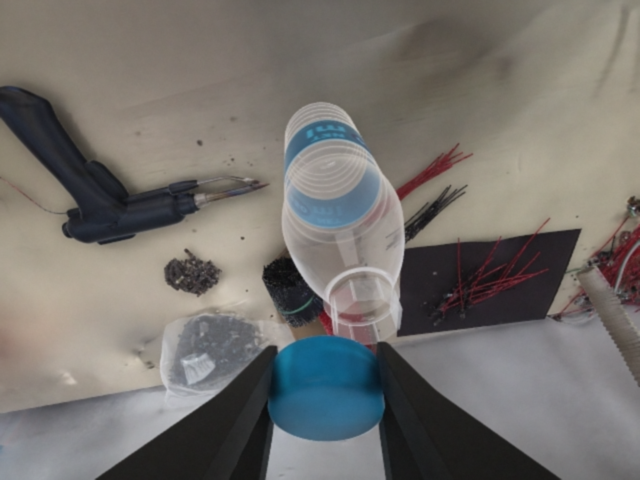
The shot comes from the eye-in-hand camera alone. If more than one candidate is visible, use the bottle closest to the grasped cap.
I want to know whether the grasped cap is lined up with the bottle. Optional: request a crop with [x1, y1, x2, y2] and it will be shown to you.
[160, 170, 470, 480]
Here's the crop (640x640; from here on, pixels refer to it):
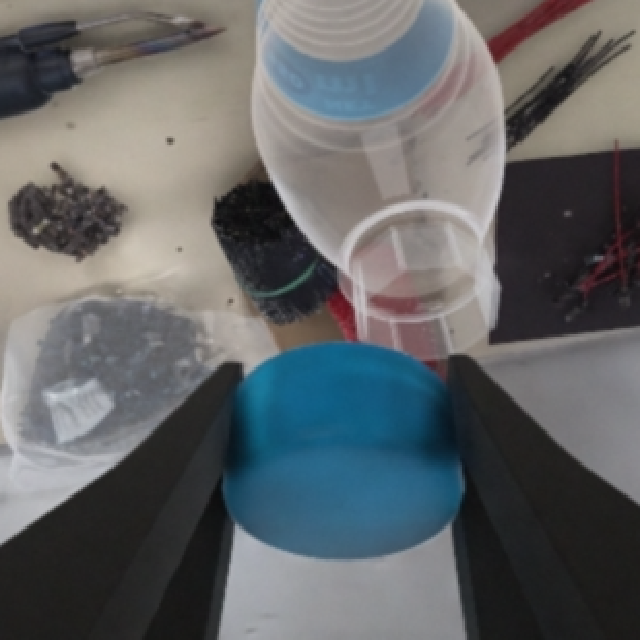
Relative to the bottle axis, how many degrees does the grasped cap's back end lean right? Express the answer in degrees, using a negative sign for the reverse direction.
-5
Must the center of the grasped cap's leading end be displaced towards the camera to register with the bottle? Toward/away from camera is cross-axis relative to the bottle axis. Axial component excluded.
No
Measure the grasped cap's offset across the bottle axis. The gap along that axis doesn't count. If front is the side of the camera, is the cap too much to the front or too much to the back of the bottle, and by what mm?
Too much to the front, 8 mm.
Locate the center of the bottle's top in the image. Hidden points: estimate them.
[428, 315]
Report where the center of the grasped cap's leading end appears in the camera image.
[342, 412]
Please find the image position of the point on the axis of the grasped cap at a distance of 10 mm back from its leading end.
[342, 476]
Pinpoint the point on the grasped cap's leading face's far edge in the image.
[358, 472]
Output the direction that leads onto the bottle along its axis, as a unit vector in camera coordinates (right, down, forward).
[-0.08, -0.56, 0.83]
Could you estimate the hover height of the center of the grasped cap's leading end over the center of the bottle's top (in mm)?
22 mm
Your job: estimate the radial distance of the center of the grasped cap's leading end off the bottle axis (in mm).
18 mm
